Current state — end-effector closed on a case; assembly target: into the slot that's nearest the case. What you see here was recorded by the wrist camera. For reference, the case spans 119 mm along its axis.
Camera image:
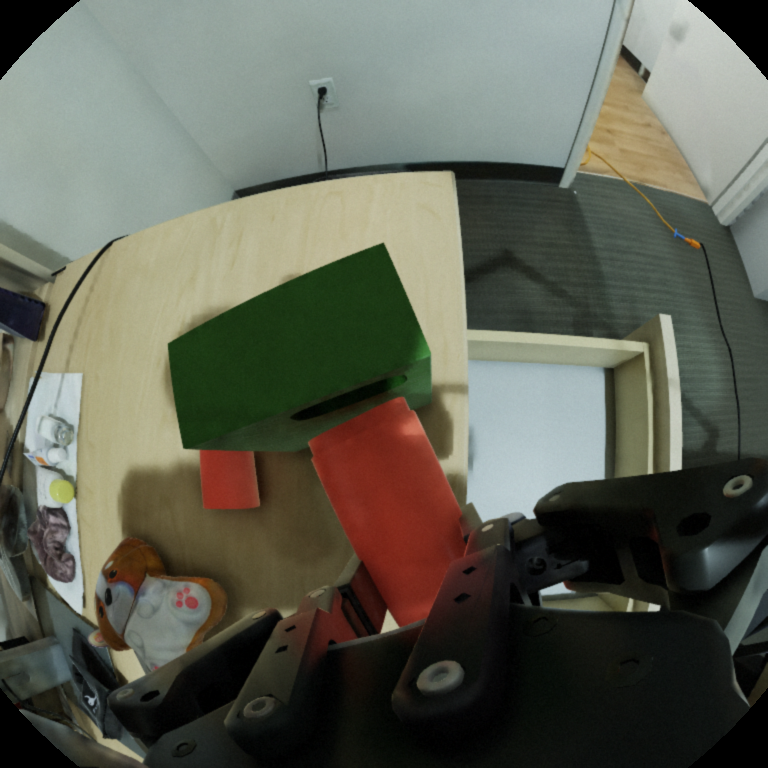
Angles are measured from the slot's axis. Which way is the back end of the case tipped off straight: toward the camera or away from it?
The back end is tipped toward the camera.

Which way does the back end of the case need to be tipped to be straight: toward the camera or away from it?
The back end needs to be tipped away from the camera.

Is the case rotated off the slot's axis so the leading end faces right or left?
left

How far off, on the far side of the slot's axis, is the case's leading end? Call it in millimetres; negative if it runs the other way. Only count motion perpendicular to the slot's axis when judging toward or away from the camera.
10.7

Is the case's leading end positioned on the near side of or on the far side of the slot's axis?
far side

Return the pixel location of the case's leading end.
(356, 421)

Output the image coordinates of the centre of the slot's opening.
(348, 399)

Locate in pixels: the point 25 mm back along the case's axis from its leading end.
(384, 481)

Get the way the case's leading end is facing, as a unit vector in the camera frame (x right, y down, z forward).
[-0.42, -0.87, 0.24]

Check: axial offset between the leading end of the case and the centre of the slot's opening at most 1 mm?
no

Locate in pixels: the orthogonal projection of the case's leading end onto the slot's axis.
(354, 417)

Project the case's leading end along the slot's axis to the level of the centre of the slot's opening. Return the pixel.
(350, 404)

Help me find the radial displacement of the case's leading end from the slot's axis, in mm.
10.7
